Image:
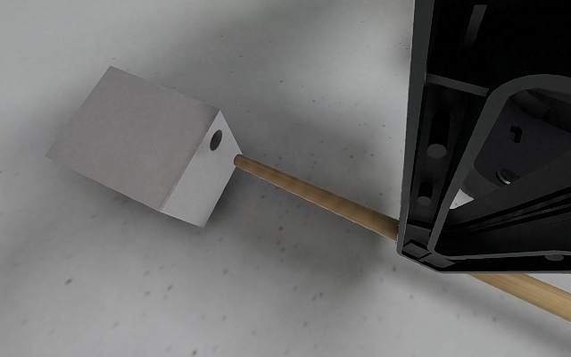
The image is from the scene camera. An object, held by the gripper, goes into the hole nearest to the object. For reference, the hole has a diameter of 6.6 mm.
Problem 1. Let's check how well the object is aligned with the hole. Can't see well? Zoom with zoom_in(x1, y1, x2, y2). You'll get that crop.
zoom_in(180, 80, 320, 220)
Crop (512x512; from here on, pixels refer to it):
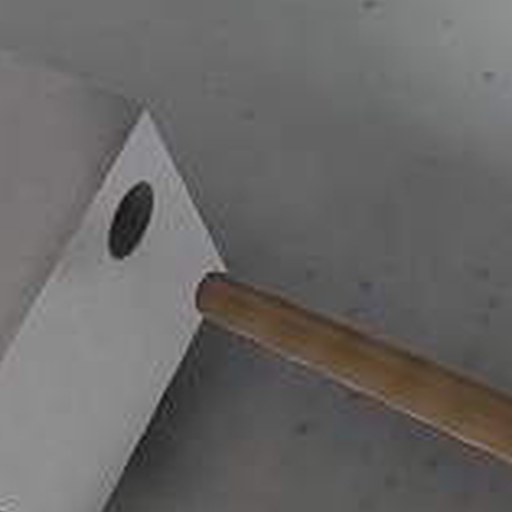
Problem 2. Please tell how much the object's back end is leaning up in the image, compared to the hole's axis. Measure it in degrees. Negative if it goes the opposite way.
-1
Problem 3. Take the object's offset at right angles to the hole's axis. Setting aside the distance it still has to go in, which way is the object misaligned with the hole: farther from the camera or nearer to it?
Farther
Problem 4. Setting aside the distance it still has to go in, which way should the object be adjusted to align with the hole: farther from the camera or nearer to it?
Nearer
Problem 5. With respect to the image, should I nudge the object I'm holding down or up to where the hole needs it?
up
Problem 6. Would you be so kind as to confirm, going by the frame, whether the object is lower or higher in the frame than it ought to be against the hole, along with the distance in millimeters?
Lower, 3.0 mm
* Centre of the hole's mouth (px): (131, 221)
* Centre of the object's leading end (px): (202, 288)
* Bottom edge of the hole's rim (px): (116, 257)
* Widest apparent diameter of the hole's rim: 78 px
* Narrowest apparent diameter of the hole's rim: 34 px
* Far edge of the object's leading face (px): (209, 291)
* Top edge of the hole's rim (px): (146, 184)
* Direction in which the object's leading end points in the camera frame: [-0.90, -0.40, 0.16]
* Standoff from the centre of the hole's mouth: 6.4 mm
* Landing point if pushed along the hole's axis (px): (138, 261)
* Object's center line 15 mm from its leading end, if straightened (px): (355, 354)
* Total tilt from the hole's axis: 1°
